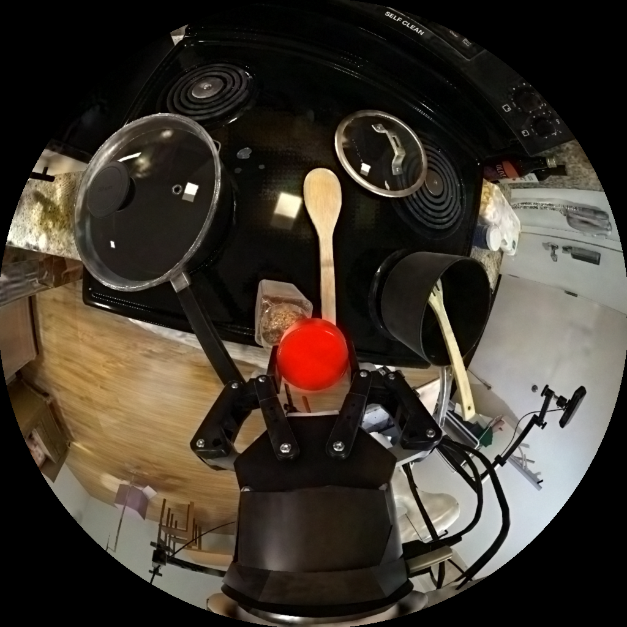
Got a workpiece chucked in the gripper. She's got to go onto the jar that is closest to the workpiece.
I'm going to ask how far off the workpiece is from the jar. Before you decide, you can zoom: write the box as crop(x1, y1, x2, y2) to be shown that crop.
crop(240, 260, 380, 400)
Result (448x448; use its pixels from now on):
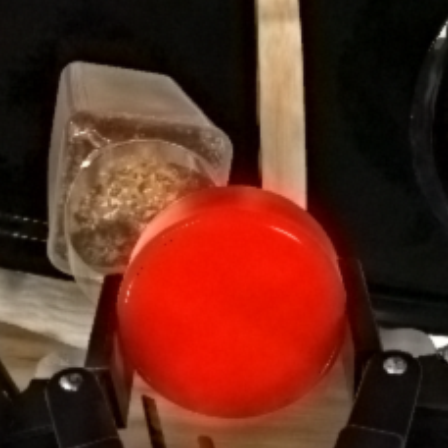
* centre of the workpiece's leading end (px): (234, 288)
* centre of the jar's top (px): (153, 245)
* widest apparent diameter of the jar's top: 173 px
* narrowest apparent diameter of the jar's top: 157 px
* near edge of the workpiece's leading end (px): (197, 189)
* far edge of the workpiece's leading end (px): (267, 377)
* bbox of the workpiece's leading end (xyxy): [128, 185, 340, 381]
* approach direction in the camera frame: [-0.24, -0.30, 0.92]
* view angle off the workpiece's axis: 23°
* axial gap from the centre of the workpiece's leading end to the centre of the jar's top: 25.2 mm
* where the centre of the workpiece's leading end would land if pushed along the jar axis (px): (213, 250)
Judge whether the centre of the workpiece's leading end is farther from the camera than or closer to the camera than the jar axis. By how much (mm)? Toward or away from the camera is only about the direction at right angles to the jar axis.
farther, 9.4 mm
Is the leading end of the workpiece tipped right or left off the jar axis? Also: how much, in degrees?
right, 13°
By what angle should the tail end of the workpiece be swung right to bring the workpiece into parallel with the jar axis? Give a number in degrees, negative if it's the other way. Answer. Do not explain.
13
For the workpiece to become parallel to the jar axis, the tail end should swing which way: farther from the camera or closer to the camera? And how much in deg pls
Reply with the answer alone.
farther, 10°
